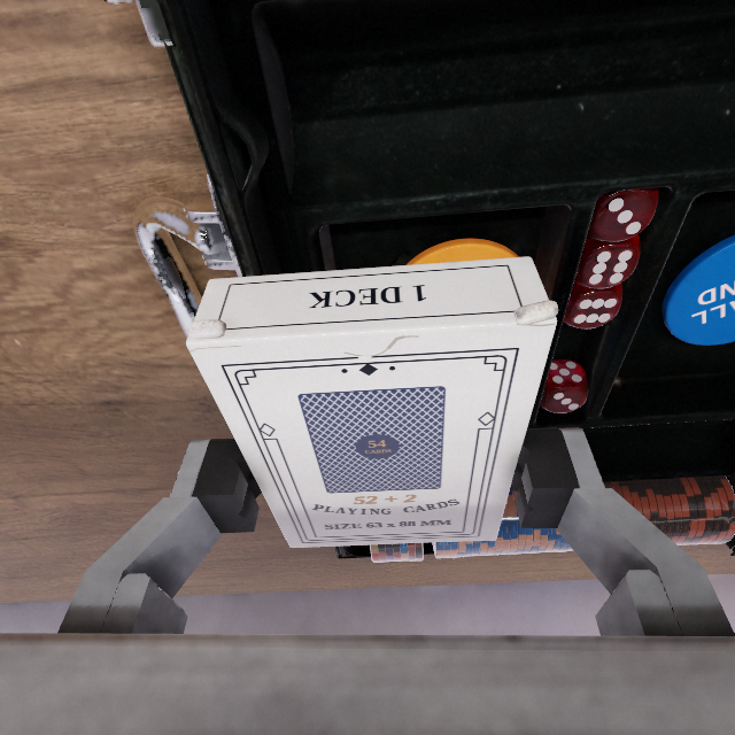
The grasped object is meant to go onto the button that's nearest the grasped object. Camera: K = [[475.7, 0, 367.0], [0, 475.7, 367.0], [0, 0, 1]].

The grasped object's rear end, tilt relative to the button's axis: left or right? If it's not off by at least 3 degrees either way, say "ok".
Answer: ok

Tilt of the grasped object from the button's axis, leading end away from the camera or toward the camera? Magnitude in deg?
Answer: 1 degree toward

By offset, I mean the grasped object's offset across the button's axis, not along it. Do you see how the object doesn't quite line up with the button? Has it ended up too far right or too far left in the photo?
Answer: It's ended up too far left.

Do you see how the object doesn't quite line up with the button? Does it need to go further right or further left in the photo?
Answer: It needs to go further right.

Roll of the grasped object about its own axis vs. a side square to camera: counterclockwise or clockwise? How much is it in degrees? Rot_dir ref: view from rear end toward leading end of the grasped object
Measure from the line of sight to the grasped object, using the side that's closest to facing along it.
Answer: 3 degrees counterclockwise

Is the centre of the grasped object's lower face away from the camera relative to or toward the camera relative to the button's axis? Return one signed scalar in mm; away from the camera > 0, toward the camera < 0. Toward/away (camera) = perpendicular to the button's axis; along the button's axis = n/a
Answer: -10.6
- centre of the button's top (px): [460, 307]
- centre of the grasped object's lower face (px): [380, 406]
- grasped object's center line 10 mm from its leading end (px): [381, 438]
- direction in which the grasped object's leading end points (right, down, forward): [0.00, -0.74, 0.68]
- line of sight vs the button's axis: 41 degrees
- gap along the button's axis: 47.6 mm
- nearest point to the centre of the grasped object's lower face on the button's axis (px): [486, 417]
